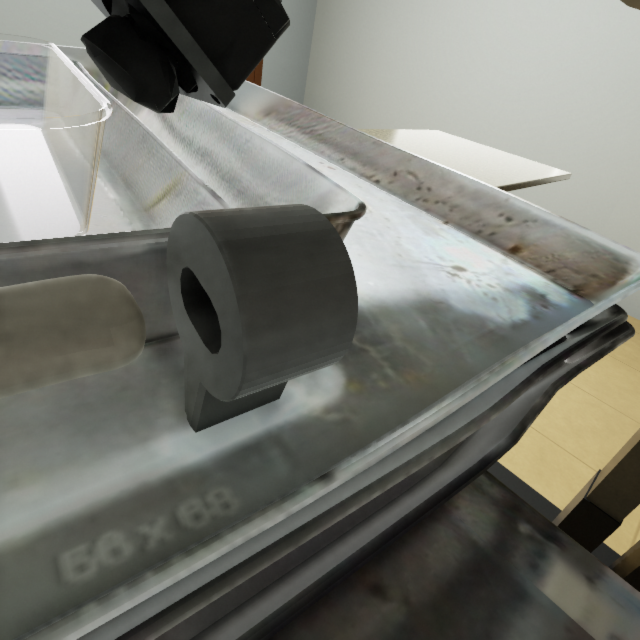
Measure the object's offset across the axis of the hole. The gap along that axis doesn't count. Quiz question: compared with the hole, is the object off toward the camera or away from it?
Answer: Away from it
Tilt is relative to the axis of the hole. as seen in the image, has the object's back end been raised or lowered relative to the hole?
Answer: it's been lowered.
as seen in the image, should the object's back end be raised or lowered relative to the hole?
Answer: it should be raised.
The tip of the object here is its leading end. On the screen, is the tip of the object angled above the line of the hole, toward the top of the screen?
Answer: Yes
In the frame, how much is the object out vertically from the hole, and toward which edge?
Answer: 2 mm, toward the top edge
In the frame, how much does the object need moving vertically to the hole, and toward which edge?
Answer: 2 mm, toward the bottom edge
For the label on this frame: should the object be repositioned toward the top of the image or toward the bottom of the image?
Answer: Bottom
